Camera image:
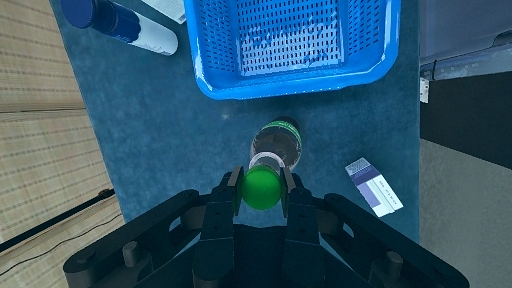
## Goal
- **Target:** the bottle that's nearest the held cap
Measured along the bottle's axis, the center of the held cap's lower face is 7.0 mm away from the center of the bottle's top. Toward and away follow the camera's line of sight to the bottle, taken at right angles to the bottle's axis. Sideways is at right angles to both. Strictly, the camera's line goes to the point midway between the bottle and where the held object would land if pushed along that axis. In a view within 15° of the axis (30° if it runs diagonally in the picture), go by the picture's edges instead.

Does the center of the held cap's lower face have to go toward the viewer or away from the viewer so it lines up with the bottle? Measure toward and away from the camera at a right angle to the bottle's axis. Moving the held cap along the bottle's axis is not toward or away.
toward

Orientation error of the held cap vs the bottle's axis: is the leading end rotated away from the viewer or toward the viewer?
away

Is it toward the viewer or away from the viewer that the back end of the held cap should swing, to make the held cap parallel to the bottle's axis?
away
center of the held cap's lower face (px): (261, 183)
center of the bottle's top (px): (263, 177)
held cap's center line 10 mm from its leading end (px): (261, 187)
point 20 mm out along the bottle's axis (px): (258, 188)
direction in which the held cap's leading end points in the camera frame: [0.04, -0.06, 1.00]
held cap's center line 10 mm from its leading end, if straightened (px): (258, 189)
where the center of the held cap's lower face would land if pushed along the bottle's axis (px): (263, 180)
